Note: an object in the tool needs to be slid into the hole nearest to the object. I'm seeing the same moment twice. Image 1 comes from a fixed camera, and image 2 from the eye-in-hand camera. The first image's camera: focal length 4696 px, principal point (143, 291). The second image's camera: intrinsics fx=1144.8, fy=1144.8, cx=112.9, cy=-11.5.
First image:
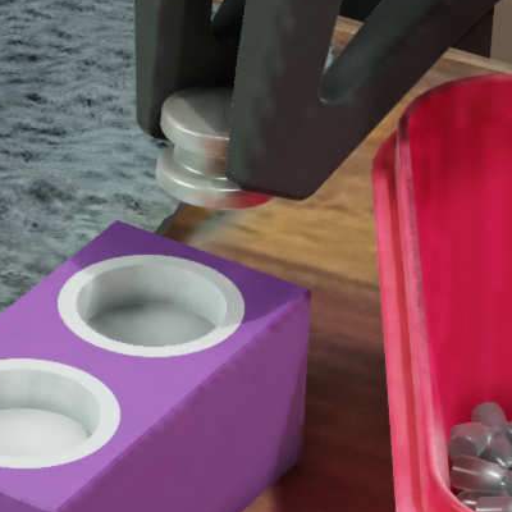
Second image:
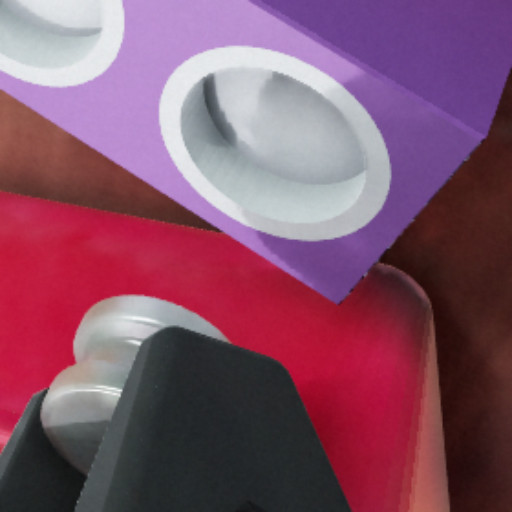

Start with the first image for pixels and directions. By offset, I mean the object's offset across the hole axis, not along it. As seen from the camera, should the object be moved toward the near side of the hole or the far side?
far
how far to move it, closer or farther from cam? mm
farther, 3.5 mm
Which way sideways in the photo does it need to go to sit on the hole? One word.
left
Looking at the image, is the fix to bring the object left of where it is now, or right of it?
The fix is to bring it left.
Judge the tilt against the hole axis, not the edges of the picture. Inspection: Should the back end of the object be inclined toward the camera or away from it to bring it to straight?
The back end should be inclined 6° toward the camera.
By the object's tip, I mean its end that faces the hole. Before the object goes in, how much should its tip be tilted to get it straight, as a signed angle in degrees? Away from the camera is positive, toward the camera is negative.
+6°
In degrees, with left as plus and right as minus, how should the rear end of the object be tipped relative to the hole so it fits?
+3°
